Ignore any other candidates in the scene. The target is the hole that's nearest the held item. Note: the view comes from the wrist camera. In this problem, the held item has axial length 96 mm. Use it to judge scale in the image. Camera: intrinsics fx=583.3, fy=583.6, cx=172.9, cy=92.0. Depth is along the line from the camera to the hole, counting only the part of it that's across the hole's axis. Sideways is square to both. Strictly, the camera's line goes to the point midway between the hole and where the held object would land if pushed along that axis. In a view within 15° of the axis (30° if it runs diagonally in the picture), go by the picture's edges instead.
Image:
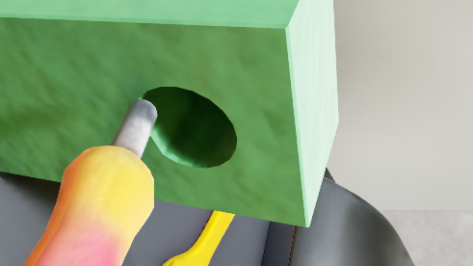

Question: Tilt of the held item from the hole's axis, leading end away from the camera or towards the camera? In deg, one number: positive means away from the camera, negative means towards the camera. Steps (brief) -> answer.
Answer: If it were straight, the held item would be seen about 50° from end-on
It's seen about 43° from end-on
Its tail end leans 50 - 43 = 7° towards the camera, so its leading end points away from the camera
Answer: 7

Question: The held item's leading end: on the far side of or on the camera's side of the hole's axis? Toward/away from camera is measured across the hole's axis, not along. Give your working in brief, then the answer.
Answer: Leading end at [143, 109], hole at [184, 129]
Gap along the axis ≈ 3.1 mm
Pushed straight in, it lands at [149, 100]
Its miss has a component of 7.5 px towards the camera
Scale that way ≈ 3.2 px/mm
Offset = 7.5 / 3.2 = 2.3 mm
Answer: camera's side

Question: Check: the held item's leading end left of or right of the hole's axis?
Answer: left
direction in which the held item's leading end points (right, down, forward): [0.23, -0.60, 0.76]
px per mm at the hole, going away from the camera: 3.2
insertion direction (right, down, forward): [0.38, -0.62, 0.68]
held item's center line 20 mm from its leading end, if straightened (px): [97, 182]
